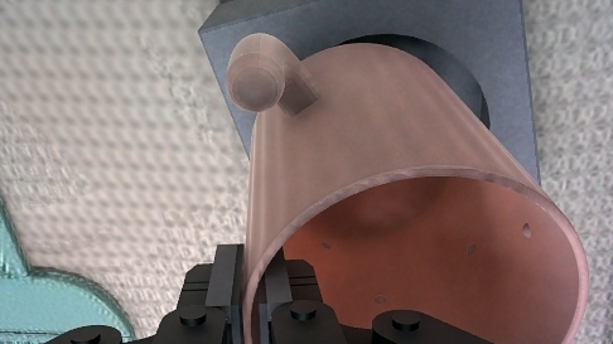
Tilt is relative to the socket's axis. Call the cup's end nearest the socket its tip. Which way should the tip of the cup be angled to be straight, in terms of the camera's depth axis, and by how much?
Toward the camera, 4°

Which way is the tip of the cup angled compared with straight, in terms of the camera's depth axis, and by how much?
Away from the camera, 4°

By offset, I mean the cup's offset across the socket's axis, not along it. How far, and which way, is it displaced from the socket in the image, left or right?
9.8 mm left

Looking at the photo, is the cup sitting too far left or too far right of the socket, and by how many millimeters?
Too far left, 9.8 mm

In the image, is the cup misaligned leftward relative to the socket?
Yes

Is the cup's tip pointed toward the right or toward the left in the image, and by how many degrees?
Toward the left, 11°
